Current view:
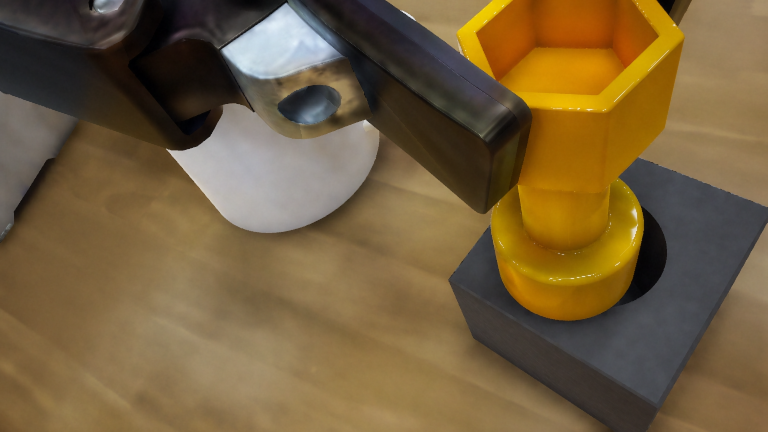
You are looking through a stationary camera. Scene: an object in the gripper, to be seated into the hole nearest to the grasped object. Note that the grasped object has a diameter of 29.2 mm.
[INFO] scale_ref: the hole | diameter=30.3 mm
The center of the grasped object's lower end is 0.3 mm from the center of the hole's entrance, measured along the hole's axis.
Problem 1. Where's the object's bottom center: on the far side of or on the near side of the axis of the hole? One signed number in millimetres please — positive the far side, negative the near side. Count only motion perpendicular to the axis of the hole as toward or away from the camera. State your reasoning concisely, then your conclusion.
Bottom at x=564, y=261, hole at x=593, y=246
Gap along the axis ≈ 0.3 mm
Pushed straight in, it lands at x=564, y=262
Its miss has a component of 17.1 px to the near side
Scale that way ≈ 3.93 px/mm
Offset = 17.1 / 3.93 = 4.4 mm
So: -4.4

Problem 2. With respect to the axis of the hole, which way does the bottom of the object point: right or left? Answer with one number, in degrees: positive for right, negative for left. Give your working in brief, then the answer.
Bottom at x=564, y=261
50 mm back along its center line: x=561, y=117
If it were straight, that would be at x=559, y=117
The difference has a component of 2.3 px right
At about 6.8 px/mm, that's 2.3 / 6.8 = 0.3 mm
Its top leans asin(0.3 / 50) = 0° that way
So: 0

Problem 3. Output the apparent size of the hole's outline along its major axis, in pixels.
143 px

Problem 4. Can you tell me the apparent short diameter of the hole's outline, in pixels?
117 px

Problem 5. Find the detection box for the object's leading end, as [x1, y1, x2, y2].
[499, 206, 634, 322]

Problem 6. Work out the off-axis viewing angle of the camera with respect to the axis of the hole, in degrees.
28 degrees

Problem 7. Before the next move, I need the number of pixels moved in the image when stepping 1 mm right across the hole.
4.7

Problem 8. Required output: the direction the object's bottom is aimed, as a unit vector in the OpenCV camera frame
[0.27, 0.51, 0.82]

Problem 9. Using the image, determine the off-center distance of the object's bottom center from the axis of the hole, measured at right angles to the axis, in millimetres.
7.5 mm
